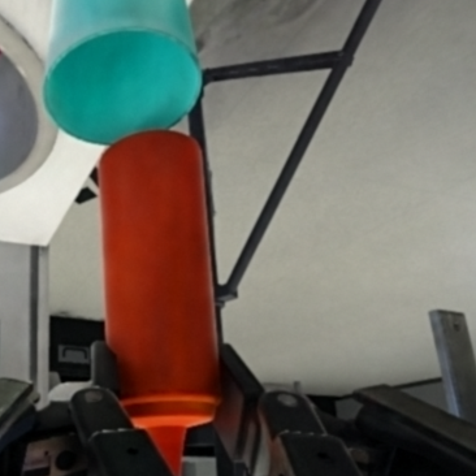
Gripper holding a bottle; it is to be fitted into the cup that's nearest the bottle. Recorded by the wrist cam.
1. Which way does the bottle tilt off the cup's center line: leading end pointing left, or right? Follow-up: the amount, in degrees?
Left, 1°

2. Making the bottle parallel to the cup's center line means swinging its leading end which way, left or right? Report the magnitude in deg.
Right, 1°

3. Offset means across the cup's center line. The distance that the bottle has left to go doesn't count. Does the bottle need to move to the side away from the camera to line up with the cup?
No

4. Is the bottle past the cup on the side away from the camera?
Yes
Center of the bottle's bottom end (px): (148, 160)
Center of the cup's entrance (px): (120, 95)
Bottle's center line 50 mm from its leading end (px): (156, 294)
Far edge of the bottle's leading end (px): (148, 188)
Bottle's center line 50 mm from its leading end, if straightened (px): (155, 294)
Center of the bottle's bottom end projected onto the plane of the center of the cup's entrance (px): (147, 145)
